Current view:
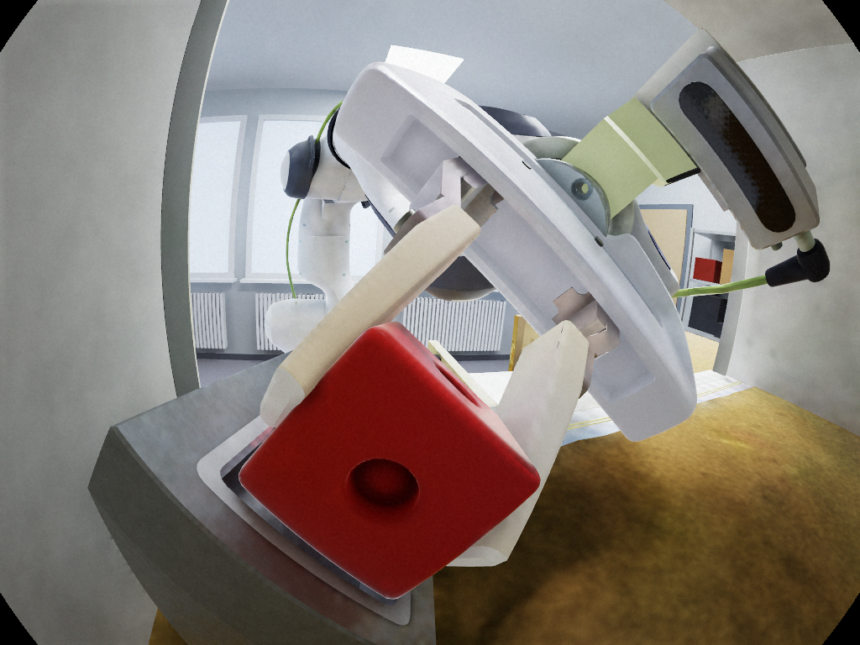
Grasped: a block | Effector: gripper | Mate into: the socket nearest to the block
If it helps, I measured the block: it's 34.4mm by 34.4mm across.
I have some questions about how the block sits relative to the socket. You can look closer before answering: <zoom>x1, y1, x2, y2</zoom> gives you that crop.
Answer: <zoom>90, 195, 540, 645</zoom>
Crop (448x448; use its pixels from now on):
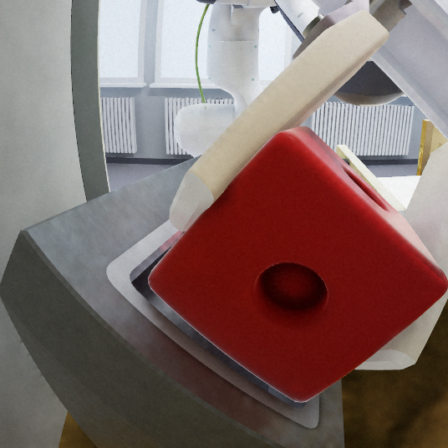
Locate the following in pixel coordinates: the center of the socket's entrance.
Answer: x=241, y=298
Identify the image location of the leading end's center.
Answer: x=243, y=305
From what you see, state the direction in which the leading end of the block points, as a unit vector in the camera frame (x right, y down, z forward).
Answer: [-0.69, 0.72, 0.01]
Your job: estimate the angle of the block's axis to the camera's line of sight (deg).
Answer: 58°
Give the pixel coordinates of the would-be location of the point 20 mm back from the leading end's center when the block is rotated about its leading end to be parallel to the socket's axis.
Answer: x=309, y=243
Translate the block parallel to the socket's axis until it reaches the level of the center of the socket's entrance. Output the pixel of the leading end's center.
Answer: x=240, y=308
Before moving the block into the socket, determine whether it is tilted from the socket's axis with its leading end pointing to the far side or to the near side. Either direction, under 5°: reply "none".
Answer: none
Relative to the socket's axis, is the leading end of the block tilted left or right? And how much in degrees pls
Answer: 0°
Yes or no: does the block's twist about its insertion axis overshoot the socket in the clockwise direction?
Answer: Yes
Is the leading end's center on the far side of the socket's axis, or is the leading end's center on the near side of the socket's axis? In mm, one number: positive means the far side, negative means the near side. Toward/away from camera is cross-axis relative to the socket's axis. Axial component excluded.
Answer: -2.8
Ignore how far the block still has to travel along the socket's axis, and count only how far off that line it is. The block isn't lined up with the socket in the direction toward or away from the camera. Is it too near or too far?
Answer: Too near
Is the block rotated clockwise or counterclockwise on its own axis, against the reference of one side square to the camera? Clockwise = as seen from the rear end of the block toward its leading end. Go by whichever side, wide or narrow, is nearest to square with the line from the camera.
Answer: counterclockwise
